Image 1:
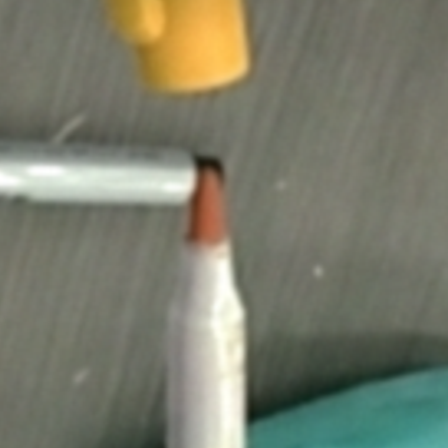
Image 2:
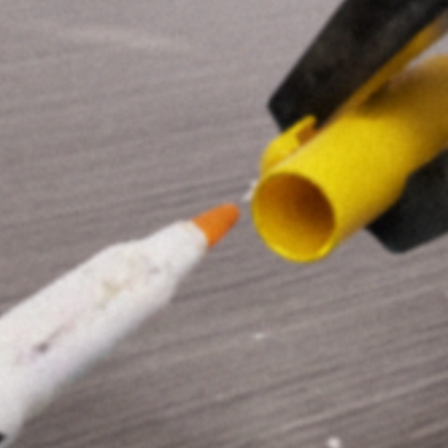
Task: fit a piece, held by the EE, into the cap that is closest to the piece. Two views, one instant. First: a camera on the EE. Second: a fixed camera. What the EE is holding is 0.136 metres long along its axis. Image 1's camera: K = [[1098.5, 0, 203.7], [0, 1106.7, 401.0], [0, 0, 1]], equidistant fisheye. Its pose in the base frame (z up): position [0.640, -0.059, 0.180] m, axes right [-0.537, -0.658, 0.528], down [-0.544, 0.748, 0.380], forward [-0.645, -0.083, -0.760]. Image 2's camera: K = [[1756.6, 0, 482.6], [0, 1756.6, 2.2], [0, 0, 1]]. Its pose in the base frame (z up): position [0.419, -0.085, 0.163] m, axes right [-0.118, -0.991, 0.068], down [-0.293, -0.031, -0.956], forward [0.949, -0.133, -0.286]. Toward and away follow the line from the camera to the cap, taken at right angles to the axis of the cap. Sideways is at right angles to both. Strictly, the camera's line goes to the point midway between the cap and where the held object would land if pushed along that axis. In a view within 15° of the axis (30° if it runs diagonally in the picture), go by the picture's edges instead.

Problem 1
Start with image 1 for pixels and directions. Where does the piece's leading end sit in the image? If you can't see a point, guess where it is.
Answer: [206, 169]
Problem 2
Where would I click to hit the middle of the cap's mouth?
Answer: [194, 75]
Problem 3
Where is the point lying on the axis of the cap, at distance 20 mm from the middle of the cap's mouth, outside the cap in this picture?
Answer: [220, 257]
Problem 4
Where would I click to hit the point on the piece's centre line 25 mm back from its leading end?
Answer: [205, 384]
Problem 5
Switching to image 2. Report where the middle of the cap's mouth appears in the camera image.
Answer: [294, 216]
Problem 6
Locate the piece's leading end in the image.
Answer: [235, 209]
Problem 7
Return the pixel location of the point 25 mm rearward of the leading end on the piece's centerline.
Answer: [68, 328]
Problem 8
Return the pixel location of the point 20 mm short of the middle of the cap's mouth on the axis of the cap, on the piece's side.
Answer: [193, 292]
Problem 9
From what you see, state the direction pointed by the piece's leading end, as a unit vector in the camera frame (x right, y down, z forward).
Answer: [0.48, -0.33, 0.81]
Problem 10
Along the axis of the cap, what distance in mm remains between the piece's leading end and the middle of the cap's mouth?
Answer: 8 mm
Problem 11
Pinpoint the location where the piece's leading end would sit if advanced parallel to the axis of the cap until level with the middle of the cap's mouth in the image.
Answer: [276, 180]
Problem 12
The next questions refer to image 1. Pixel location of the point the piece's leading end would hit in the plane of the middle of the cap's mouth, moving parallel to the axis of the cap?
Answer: [193, 87]
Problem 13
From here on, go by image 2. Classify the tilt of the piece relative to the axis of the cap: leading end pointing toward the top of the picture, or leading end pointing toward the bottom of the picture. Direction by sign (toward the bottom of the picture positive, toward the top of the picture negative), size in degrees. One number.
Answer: 0
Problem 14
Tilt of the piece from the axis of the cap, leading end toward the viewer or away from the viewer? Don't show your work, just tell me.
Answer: Toward
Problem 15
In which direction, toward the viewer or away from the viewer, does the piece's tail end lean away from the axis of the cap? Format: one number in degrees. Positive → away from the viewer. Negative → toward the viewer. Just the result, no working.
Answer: 8
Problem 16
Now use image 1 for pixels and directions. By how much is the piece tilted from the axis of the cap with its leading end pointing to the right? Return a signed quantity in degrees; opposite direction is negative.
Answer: 8
